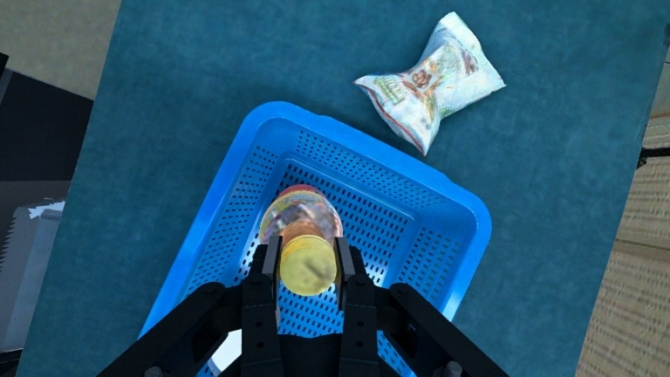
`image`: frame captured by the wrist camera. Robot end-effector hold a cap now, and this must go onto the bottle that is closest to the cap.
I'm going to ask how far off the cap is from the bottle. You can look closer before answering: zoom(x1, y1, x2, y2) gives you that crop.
zoom(260, 200, 360, 300)
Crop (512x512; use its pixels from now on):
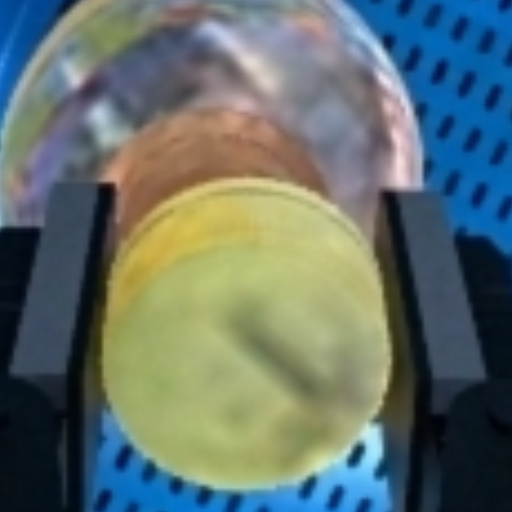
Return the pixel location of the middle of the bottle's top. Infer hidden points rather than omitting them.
[210, 252]
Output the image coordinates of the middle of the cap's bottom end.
[245, 304]
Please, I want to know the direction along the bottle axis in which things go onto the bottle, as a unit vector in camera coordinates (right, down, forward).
[-0.08, -0.03, 1.00]
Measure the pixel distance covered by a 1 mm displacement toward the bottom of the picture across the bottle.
8.2
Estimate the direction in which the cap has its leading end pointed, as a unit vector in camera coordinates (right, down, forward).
[-0.08, -0.26, 0.96]
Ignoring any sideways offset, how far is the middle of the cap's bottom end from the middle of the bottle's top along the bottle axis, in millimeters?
Unclear when looking along the axis: about 13 to 35 mm. A side view would help.
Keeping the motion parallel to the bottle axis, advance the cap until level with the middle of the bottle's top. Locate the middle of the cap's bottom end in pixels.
[245, 266]
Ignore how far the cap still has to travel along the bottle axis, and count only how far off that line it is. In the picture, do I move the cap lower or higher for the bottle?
Move it higher in the picture.
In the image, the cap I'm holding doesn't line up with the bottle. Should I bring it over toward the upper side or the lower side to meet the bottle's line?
upper
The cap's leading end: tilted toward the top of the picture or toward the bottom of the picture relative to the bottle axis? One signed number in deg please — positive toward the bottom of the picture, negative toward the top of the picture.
-14
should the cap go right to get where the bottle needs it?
no
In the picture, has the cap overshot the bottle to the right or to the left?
It has overshot to the right.
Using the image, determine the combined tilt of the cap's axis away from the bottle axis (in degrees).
14°
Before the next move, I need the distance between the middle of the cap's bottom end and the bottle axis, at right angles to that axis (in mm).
4 mm
